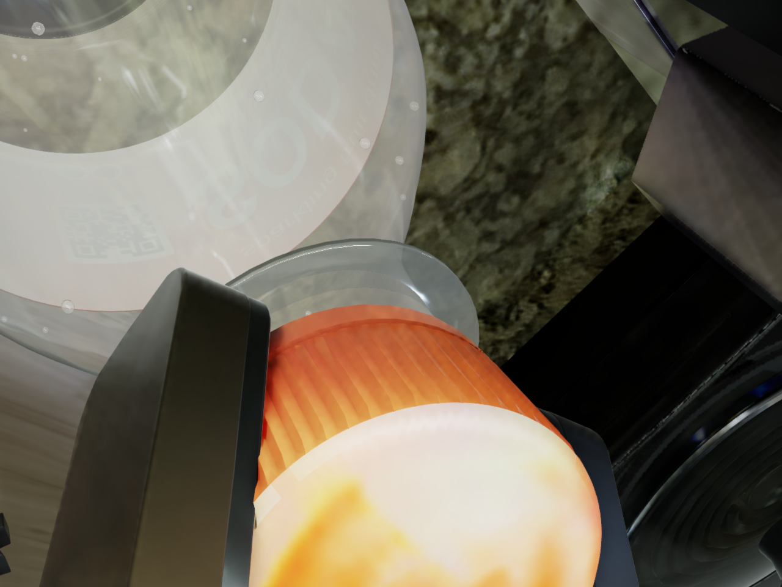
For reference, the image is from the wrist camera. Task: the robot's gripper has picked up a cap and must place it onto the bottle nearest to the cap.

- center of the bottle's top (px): [322, 400]
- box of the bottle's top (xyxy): [139, 249, 480, 525]
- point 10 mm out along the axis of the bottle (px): [367, 482]
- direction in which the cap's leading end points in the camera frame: [-0.32, -0.35, 0.88]
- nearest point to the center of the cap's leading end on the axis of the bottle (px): [360, 469]
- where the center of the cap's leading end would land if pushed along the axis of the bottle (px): [312, 400]
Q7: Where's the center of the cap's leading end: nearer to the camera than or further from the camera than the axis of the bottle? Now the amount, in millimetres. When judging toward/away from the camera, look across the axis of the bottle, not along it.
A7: 0.6 mm nearer
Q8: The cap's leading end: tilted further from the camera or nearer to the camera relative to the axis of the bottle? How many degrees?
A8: 19° further
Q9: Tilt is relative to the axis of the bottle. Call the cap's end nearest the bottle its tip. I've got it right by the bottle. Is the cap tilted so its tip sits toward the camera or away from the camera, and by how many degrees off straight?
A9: Tip away from the camera, 19°
